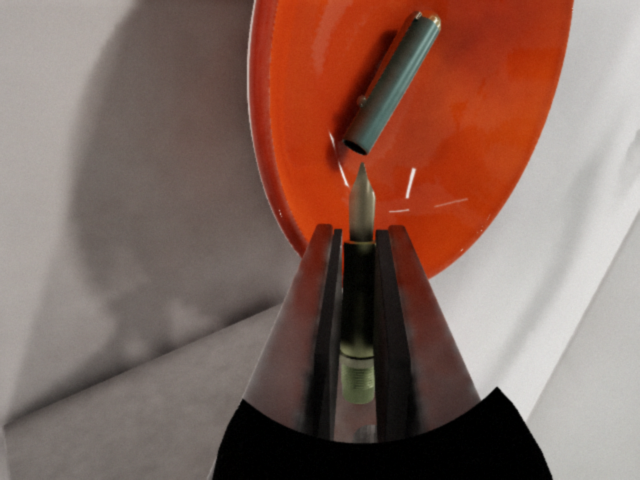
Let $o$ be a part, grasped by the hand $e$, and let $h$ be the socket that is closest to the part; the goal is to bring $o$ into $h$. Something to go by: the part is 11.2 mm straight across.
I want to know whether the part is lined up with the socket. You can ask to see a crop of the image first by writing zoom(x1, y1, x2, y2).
zoom(140, 140, 480, 480)
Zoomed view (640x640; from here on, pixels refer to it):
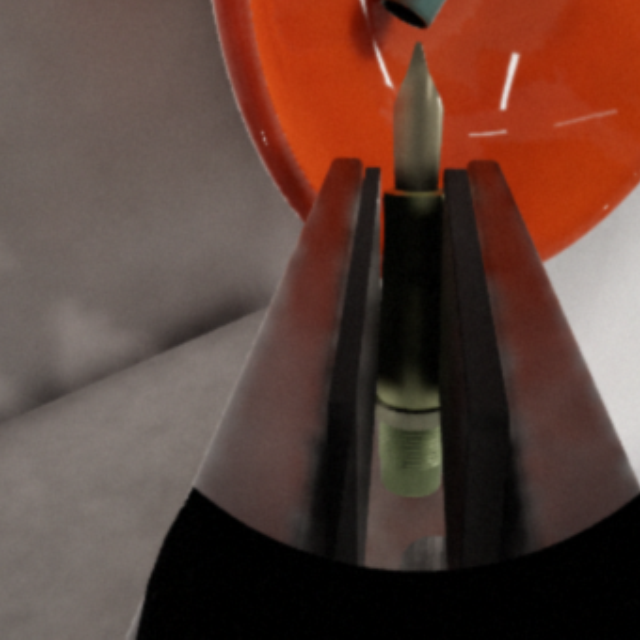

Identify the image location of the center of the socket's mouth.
[438, 568]

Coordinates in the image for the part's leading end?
[410, 482]

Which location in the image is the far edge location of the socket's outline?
[440, 535]

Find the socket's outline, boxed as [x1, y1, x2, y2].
[399, 535, 477, 604]

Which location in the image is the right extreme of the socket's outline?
[477, 573]

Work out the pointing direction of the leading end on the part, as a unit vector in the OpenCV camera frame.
[-0.01, 0.99, 0.14]

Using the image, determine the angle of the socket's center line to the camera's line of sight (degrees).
37

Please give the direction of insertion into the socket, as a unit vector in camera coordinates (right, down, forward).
[0.00, 0.88, 0.47]

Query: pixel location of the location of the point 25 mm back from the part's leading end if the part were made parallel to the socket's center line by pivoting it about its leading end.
[418, 340]

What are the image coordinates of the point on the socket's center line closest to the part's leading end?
[447, 470]

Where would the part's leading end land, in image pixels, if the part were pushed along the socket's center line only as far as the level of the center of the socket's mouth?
[405, 581]

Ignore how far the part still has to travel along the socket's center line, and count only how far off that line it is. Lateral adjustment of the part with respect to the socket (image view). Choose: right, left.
Right

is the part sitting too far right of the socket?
no

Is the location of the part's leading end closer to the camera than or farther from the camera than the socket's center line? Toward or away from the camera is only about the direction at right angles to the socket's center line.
closer

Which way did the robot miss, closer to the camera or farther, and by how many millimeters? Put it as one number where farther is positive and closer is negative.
-3 mm

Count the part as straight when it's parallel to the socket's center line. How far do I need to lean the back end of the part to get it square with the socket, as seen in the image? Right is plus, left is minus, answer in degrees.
3°

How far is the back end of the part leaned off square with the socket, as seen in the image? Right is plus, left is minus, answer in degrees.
-3°

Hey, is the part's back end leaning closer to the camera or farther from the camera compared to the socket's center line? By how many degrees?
20° farther
